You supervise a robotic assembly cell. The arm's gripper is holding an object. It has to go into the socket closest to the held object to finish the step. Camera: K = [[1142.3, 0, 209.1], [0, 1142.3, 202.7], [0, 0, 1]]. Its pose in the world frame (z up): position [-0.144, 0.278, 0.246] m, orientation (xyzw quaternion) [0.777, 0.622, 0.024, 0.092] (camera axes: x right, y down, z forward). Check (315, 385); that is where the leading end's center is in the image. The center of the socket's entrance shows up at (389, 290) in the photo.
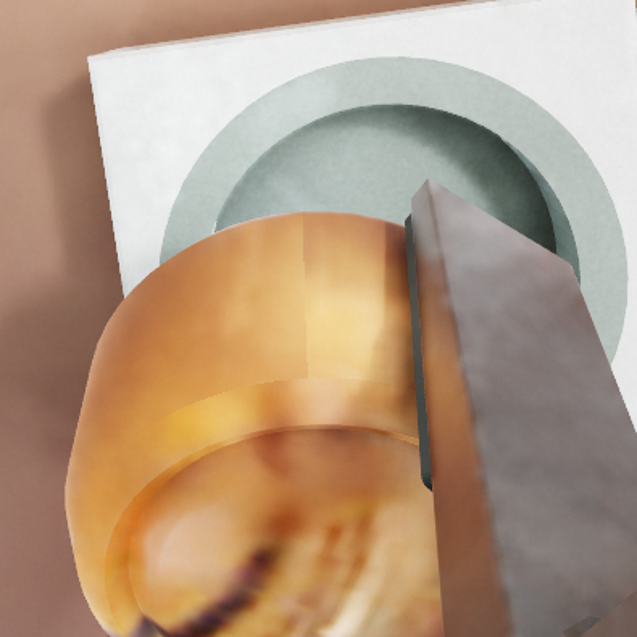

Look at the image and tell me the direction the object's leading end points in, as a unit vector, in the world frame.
[-0.36, 0.07, -0.93]
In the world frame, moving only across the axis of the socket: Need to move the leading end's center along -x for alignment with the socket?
yes
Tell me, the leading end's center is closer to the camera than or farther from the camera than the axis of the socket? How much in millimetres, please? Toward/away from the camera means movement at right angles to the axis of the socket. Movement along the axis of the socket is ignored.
2.8 mm farther
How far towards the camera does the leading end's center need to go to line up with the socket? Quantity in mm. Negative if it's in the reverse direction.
2.8
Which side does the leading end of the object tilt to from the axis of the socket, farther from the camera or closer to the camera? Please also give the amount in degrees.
21° closer
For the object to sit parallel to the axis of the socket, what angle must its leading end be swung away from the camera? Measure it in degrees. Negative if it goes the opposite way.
21
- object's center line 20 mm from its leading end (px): (318, 480)
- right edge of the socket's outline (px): (579, 261)
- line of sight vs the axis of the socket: 15°
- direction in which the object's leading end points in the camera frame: [0.06, -0.52, 0.85]
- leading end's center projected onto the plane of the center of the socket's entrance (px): (312, 317)
